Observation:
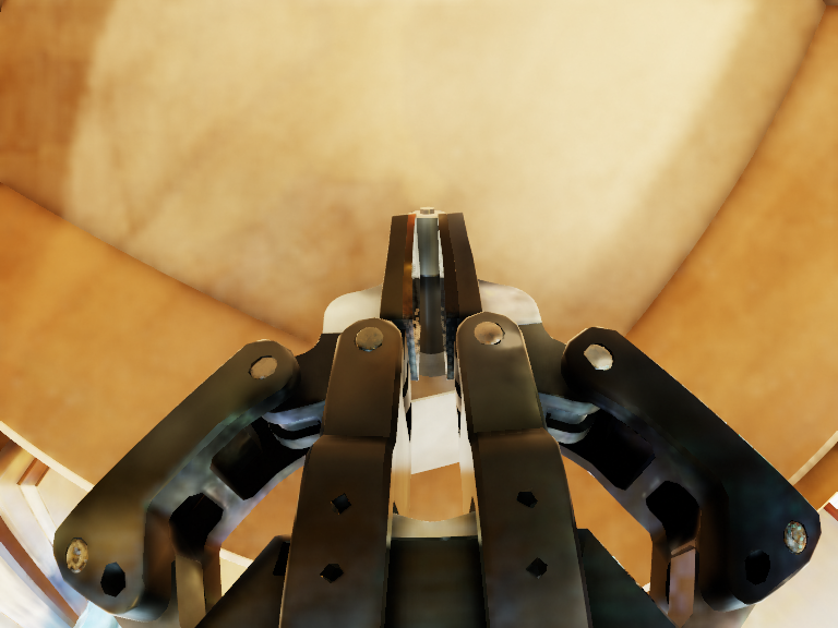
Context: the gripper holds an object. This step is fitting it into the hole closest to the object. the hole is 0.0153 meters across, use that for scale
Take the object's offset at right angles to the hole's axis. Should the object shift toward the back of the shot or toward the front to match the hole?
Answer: Toward the front
